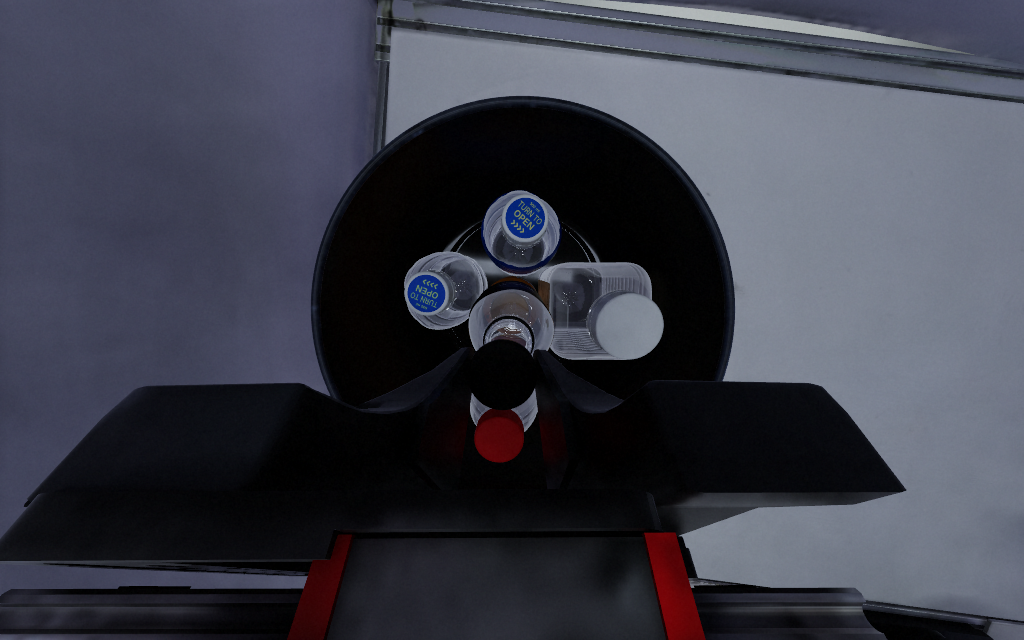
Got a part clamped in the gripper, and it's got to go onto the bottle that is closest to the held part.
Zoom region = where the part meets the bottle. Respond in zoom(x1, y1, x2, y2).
zoom(440, 310, 590, 460)
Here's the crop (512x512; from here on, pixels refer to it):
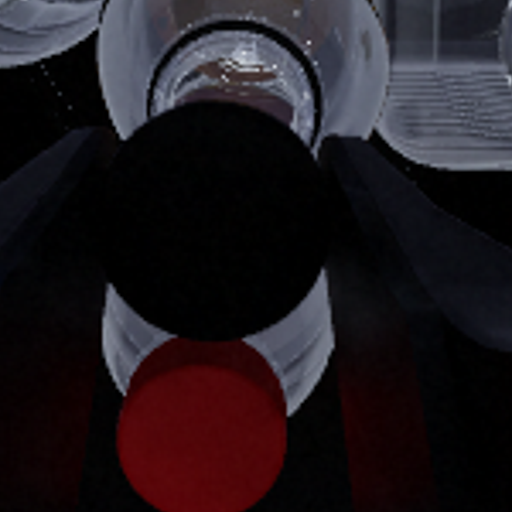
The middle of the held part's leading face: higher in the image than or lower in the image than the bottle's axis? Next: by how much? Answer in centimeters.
0.4 cm lower
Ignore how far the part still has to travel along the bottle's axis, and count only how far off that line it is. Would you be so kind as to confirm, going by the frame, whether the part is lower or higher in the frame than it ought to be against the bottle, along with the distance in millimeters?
Lower, 4 mm
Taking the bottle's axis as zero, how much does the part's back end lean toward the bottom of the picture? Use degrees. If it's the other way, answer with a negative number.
-12
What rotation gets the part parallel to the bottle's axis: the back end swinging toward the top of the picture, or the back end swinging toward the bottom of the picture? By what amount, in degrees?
12 deg down
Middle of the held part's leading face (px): x=215, y=211
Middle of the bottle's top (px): x=231, y=123
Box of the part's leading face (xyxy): [102, 98, 328, 326]
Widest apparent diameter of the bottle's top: 152 px
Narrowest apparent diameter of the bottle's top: 146 px
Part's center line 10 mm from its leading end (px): x=213, y=220
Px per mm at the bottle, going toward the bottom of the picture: 6.0
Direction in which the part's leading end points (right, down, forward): [0.00, 0.06, 1.00]
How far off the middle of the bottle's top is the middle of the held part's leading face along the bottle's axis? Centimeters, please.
Hard to tell when looking along the axis: probably 2.6 to 4.4 cm. A look from the side would help.
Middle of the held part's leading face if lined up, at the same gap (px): x=220, y=180
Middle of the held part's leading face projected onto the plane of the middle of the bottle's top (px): x=226, y=149
